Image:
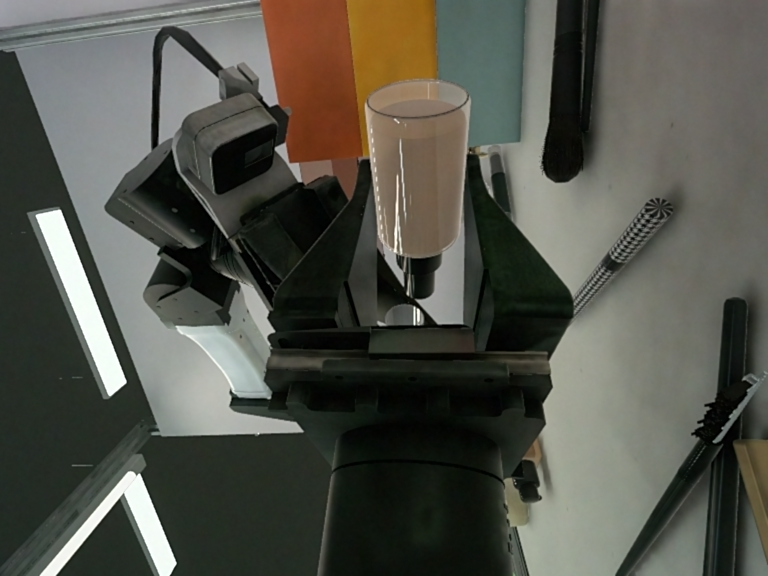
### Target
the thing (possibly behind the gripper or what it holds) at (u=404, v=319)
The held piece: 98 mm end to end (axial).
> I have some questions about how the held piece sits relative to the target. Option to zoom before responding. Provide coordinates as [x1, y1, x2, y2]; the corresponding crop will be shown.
[310, 200, 480, 370]
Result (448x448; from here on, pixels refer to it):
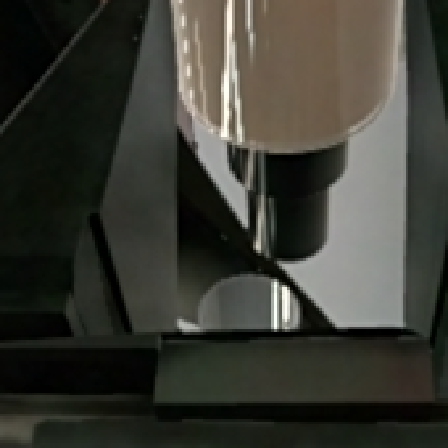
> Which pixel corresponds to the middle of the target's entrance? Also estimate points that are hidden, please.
(248, 313)
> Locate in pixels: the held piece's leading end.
(288, 236)
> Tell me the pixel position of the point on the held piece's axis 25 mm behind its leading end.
(287, 141)
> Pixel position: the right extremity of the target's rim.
(298, 312)
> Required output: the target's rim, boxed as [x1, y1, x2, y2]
[199, 277, 296, 352]
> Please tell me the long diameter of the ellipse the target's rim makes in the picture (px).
97 px
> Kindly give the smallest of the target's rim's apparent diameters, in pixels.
75 px
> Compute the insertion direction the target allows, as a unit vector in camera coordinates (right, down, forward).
[0.06, 0.69, 0.72]
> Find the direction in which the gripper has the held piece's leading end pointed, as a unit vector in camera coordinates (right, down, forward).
[0.07, 0.70, 0.71]
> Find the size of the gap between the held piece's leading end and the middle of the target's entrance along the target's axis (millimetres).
25.5 mm
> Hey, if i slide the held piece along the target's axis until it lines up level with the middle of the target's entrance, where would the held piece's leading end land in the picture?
(288, 316)
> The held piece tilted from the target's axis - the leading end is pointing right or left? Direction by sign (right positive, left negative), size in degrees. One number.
1
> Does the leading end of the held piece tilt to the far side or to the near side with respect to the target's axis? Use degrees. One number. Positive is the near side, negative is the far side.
1
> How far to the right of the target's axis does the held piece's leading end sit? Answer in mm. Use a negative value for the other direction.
8.7
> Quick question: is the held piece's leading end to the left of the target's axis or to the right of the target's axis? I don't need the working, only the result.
right
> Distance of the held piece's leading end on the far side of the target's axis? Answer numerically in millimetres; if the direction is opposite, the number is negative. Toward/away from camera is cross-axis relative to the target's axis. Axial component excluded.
-0.8
